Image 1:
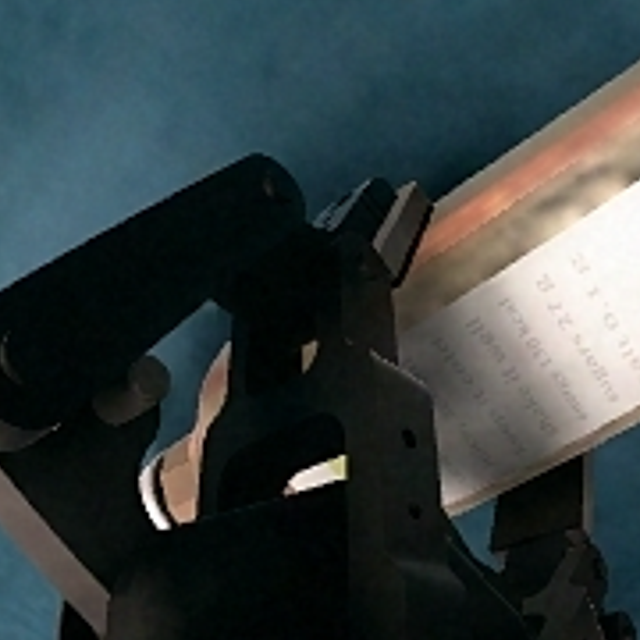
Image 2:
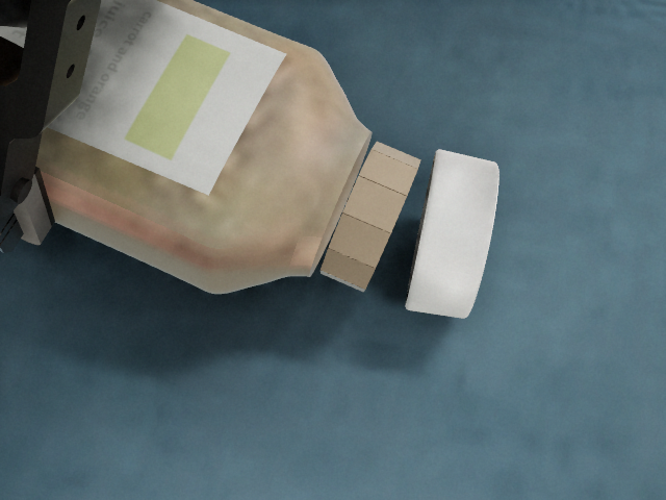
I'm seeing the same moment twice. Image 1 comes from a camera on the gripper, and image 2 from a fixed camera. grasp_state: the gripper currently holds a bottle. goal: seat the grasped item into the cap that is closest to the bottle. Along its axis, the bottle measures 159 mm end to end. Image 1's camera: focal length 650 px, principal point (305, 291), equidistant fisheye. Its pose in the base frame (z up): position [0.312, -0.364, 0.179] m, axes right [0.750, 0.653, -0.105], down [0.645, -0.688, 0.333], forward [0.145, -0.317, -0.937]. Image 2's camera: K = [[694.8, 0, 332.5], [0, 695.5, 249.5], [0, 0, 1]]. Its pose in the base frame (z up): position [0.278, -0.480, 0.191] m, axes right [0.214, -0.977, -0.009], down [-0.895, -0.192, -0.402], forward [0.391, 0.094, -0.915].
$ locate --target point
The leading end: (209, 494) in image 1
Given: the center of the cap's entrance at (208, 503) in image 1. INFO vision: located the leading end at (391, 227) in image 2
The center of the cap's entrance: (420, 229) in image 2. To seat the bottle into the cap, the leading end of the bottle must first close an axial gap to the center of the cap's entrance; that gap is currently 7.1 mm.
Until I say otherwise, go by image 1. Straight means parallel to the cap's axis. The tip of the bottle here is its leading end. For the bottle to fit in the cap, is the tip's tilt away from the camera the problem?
Yes
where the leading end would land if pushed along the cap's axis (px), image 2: (420, 232)
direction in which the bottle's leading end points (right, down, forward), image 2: [0.92, 0.40, -0.04]
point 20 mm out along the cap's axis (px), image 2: (343, 215)
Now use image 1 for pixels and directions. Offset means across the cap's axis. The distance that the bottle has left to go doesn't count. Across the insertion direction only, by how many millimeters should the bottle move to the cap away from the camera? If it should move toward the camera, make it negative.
+6 mm
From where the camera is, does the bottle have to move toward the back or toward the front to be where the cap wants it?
back
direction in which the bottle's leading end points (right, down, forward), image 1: [-0.75, 0.51, 0.41]
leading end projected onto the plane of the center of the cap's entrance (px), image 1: (195, 507)
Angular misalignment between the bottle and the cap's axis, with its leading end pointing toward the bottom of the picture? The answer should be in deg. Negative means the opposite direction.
-12
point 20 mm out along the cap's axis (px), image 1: (249, 465)
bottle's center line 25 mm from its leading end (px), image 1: (273, 461)
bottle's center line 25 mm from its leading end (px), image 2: (299, 187)
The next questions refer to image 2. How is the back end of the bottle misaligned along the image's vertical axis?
Tilted up
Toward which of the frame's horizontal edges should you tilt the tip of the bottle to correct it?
Toward the top edge
